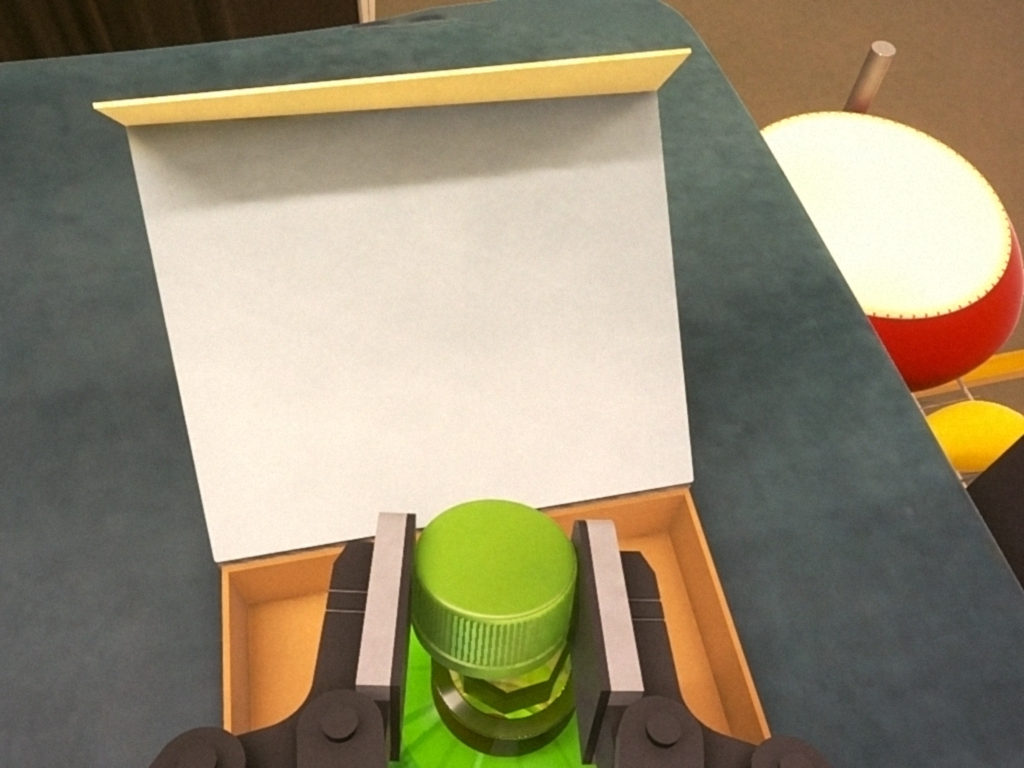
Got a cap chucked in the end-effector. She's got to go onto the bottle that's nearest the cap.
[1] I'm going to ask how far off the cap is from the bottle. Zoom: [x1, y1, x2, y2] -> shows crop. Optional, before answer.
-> [360, 478, 650, 768]
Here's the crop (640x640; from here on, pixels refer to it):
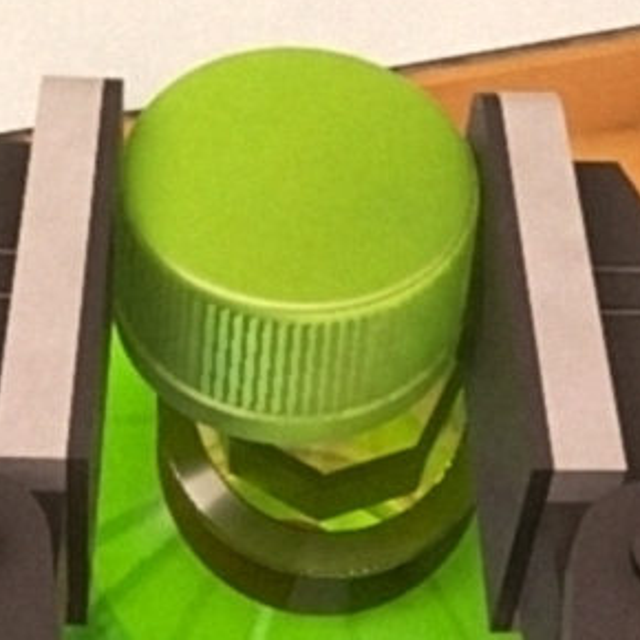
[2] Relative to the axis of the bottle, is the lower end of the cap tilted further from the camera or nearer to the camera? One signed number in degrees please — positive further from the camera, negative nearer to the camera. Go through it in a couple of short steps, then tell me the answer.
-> Lower end at (288, 293)
10 mm back along its center line: (295, 215)
If it were straight, that would be at (291, 253)
The difference has a component of 40.6 px further from the camera
At about 11.72 px/mm, that's 40.6 / 11.72 = 3.5 mm
Its top leans asin(3.5 / 10) = 20° that way, so its lower end points nearer to the camera
Answer: -20
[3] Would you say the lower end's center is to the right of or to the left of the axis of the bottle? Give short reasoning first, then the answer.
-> Lower end at (288, 293), bottle at (337, 350)
Gap along the axis ≈ 13.3 mm
Pushed straight on, it lands at (284, 341)
Its miss has a component of 53.7 px to the left
Scale that way ≈ 10.94 px/mm
Offset = 53.7 / 10.94 = 4.9 mm
Answer: left
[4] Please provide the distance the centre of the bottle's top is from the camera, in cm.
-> 18.4 cm
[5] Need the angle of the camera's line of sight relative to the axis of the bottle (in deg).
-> 17°
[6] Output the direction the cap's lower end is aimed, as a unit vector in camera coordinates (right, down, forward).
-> [-0.08, 0.80, 0.60]
